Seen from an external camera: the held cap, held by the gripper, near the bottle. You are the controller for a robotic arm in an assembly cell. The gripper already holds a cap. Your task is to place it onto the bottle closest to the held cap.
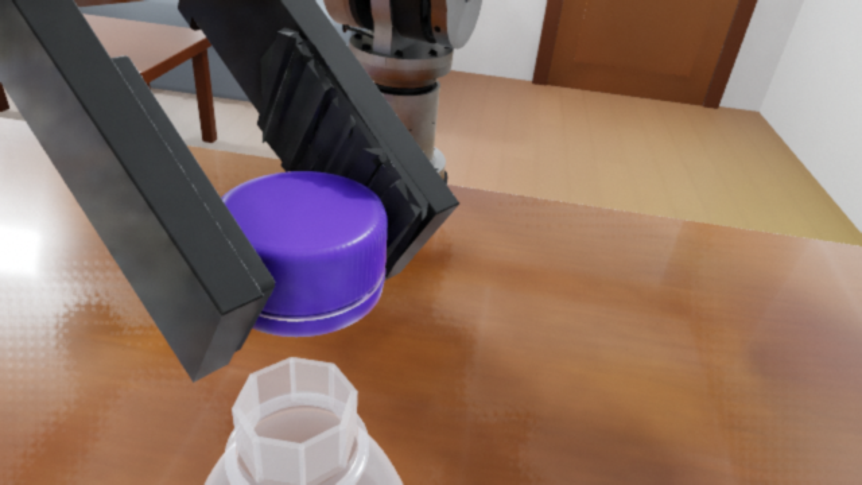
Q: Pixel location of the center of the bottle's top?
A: (296,399)
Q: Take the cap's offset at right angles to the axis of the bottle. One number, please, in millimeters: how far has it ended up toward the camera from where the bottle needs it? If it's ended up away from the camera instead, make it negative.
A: -4.9 mm
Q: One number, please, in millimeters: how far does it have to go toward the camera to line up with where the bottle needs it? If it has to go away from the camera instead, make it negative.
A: +4.9 mm
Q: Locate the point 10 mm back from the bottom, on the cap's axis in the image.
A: (301,238)
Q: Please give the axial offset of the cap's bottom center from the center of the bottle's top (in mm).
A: 25.9
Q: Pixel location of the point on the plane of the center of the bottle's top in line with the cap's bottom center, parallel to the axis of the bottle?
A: (307,380)
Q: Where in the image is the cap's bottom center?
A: (304,282)
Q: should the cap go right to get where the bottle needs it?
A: no
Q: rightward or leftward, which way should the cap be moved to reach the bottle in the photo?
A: leftward
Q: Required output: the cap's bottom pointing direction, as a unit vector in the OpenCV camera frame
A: [-0.08, 0.83, 0.56]
